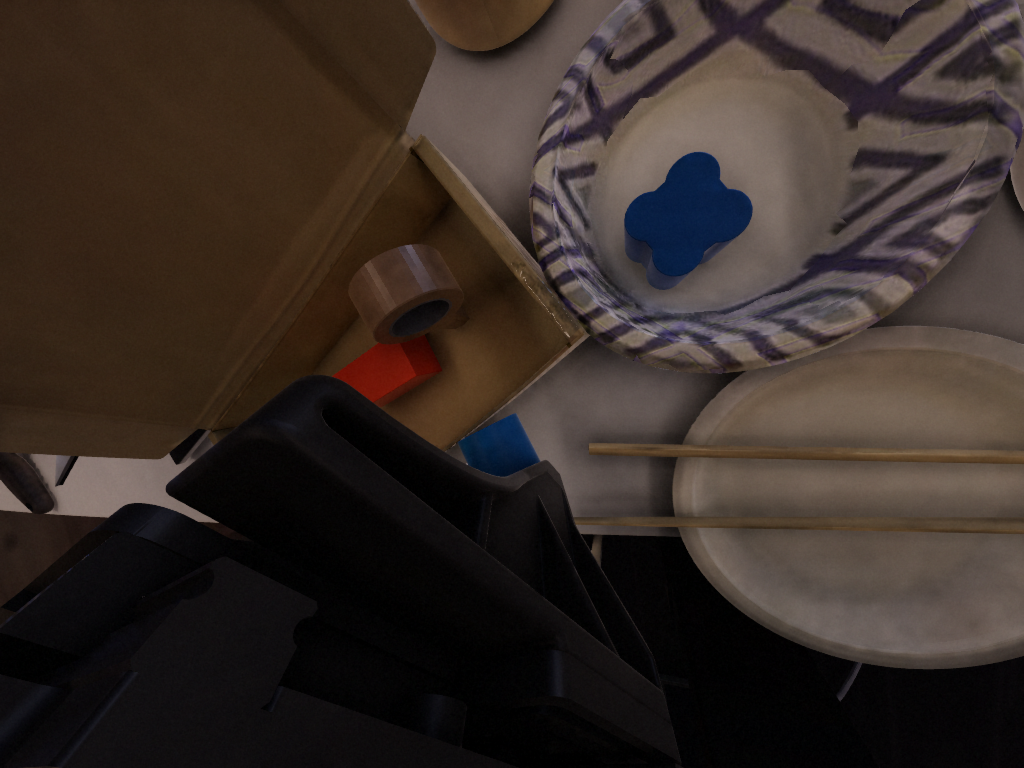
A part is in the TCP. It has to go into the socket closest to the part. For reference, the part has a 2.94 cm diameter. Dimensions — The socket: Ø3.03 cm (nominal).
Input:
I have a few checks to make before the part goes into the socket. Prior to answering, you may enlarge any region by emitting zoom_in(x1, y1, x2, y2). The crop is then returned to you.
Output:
zoom_in(290, 200, 630, 540)
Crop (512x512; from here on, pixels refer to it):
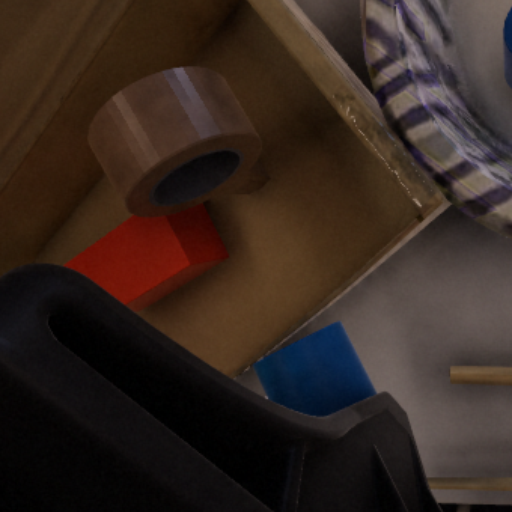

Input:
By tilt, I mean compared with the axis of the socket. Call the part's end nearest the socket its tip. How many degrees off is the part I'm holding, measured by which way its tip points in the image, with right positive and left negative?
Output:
4°

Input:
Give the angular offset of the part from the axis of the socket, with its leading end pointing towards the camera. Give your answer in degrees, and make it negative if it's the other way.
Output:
-3

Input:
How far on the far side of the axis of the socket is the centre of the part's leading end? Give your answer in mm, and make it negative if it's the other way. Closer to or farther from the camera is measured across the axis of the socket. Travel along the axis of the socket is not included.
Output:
-8.6

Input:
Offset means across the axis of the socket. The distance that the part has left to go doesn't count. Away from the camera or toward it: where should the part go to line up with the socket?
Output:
Away from it
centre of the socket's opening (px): (198, 178)
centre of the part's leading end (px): (296, 342)
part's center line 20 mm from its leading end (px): (326, 402)
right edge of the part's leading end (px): (340, 320)
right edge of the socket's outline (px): (239, 157)
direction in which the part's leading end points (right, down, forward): [-0.45, -0.89, 0.10]
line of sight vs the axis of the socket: 69°
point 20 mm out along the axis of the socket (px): (228, 231)
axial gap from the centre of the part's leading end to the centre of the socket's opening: 61.5 mm
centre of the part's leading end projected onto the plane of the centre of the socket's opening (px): (195, 168)
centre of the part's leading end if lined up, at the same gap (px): (293, 342)
